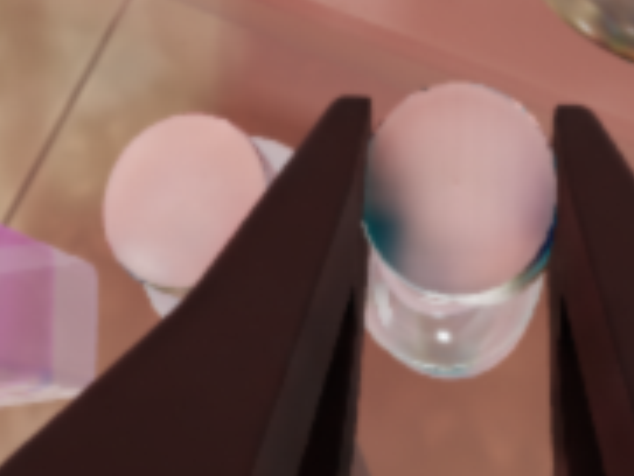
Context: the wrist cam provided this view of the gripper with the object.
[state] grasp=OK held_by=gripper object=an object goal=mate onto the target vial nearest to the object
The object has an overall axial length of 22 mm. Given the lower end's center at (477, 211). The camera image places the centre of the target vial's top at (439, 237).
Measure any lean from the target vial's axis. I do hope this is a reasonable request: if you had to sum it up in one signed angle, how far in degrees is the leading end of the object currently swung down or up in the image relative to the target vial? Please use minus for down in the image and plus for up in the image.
+3°
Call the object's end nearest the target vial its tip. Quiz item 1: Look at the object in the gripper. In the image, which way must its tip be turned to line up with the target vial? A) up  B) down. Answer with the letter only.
B
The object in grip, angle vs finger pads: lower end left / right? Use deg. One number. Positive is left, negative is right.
-5
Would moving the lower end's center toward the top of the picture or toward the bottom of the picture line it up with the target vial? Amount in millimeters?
down, 1 mm
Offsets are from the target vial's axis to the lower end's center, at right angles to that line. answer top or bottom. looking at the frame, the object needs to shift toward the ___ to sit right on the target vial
bottom
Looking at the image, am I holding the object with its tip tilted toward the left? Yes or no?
No
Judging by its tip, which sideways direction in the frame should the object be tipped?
Left
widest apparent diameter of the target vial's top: 128 px
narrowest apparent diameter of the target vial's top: 117 px
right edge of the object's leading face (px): (562, 209)
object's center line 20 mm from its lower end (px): (459, 188)
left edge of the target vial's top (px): (380, 237)
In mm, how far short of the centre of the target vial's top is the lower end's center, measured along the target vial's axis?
Hard to tell when looking along the axis: probably 0 to 13 mm. A look from the side would settle it.
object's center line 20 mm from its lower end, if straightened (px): (476, 175)
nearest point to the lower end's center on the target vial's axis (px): (436, 223)
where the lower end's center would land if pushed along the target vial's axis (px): (477, 225)
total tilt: 5°
